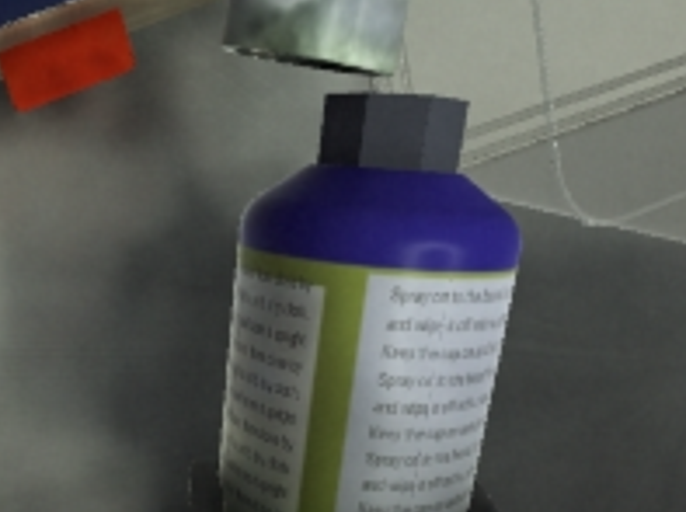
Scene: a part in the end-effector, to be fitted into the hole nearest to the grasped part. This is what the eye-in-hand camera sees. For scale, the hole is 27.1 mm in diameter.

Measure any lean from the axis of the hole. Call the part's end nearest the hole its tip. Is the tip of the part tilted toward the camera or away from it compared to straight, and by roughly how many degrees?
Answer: Away from the camera, 3.6°
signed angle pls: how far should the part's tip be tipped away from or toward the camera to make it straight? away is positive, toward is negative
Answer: -3.6°
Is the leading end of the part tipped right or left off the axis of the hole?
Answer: Left
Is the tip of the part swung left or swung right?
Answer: It's swung left.
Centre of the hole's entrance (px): (306, 62)
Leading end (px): (394, 99)
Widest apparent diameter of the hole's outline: 152 px
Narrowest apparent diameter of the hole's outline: 8 px
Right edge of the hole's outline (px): (382, 74)
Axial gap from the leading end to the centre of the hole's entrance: 3.7 mm
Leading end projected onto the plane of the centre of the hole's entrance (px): (399, 77)
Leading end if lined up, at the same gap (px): (301, 84)
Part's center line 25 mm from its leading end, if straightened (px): (359, 240)
